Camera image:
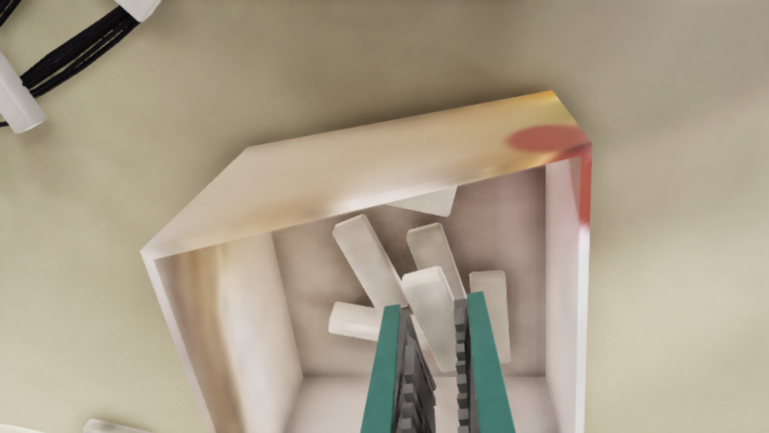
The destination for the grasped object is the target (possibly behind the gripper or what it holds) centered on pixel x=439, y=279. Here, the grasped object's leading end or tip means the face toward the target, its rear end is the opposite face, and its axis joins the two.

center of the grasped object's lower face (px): (441, 314)
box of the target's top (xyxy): [404, 229, 472, 325]
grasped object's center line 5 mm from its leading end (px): (441, 327)
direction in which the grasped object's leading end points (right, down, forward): [0.09, -0.52, 0.85]
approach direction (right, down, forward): [0.11, -0.44, 0.89]
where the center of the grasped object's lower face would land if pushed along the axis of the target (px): (441, 278)

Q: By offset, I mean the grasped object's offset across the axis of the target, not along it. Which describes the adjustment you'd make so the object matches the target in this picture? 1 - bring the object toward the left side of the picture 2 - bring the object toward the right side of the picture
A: 1

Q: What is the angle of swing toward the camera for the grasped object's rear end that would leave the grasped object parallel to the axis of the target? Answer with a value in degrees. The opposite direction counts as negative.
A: 5.0

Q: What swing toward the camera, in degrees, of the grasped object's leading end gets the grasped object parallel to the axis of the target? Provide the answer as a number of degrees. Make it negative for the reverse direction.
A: -5.0

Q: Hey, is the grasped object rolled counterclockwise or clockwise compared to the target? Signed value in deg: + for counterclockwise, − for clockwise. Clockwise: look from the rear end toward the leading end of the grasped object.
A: 1.1

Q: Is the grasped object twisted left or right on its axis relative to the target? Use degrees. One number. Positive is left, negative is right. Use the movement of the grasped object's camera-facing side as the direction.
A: 1.1
